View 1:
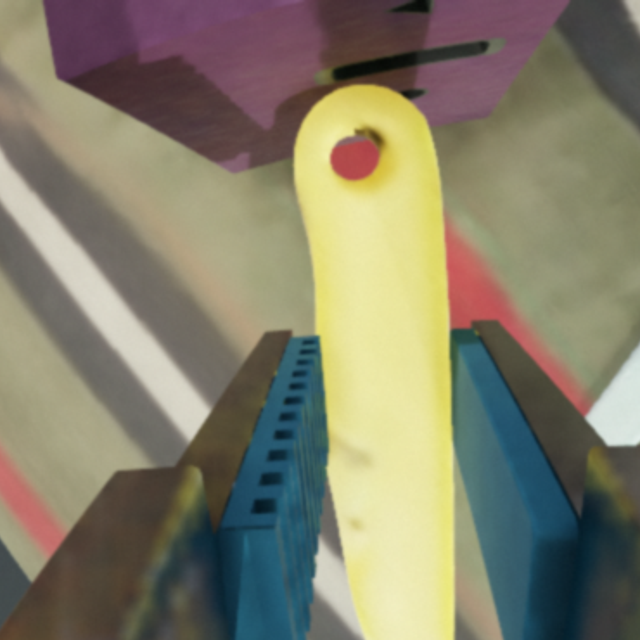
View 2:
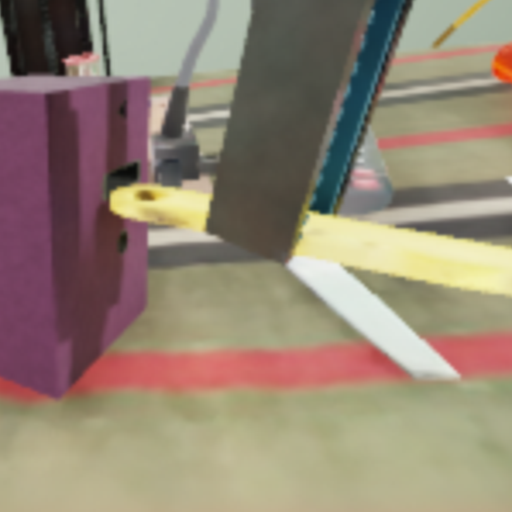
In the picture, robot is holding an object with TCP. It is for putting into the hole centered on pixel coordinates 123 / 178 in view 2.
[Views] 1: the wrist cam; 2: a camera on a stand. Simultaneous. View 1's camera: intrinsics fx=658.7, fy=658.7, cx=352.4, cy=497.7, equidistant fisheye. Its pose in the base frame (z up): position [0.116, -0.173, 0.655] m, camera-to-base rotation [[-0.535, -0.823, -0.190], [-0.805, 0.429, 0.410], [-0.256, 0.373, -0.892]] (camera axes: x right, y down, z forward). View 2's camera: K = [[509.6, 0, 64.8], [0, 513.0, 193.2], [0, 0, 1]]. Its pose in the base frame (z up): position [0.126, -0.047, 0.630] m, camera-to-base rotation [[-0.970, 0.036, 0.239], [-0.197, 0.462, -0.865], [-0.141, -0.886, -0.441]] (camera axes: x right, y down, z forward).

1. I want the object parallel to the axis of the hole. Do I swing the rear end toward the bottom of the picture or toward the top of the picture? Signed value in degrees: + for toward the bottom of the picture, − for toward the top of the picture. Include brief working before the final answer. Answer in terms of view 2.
Leading end at (116, 195)
50 mm back along its center line: (319, 234)
If it were straight, that would be at (325, 225)
The difference has a component of 9.4 px toward the bottom of the picture
At about 4.82 px/mm, that's 9.4 / 4.82 = 2.0 mm
Its rear end leans asin(2.0 / 50) = 2° that way, so its leading end points toward the top of the picture
Answer: -2

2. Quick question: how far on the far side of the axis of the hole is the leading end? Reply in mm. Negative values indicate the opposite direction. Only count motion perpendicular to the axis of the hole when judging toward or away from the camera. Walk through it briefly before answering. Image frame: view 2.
View 2: leading end at (116, 195), hole at (123, 178)
View 1: leading end at (358, 86), hole at (410, 59)
Let g be the gap along the axis, d the offset away from view 2's camera, and s the offset downward in view 2
s ≈ 4.8 mm
In view 2 it looks -1.3 mm out along the axis: 0.9 g + 0.43 d - 0.01 s = -1.3
In view 1 it looks -7.5 mm across the axis (right is positive): 0.92 d - 0.39 s = -7.5
Solving: g = 1.5 mm, d = -6.1 mm
Answer: -6.1

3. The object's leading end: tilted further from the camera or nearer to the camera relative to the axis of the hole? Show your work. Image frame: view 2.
If it were straight, the object would be seen about 64° from end-on
It's seen about 57° from end-on
Its rear end leans 64 - 57 = 7° nearer to the camera, so its leading end points further from the camera
Answer: further
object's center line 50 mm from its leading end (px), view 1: (392, 449)
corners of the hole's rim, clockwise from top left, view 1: (329, 69), (491, 40), (485, 54), (333, 82)
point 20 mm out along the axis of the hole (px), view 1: (446, 203)
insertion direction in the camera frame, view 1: [-0.22, -0.92, -0.32]
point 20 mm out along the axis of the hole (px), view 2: (193, 187)
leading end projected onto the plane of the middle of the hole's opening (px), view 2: (111, 194)
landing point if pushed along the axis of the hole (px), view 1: (355, 76)

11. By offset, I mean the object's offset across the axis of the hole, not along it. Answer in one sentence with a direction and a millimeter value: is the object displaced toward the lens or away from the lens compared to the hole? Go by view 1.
It is displaced 2.3 mm away from the lens.

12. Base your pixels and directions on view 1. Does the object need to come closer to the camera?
Yes.

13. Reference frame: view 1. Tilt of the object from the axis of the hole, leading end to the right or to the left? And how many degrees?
right, 8°
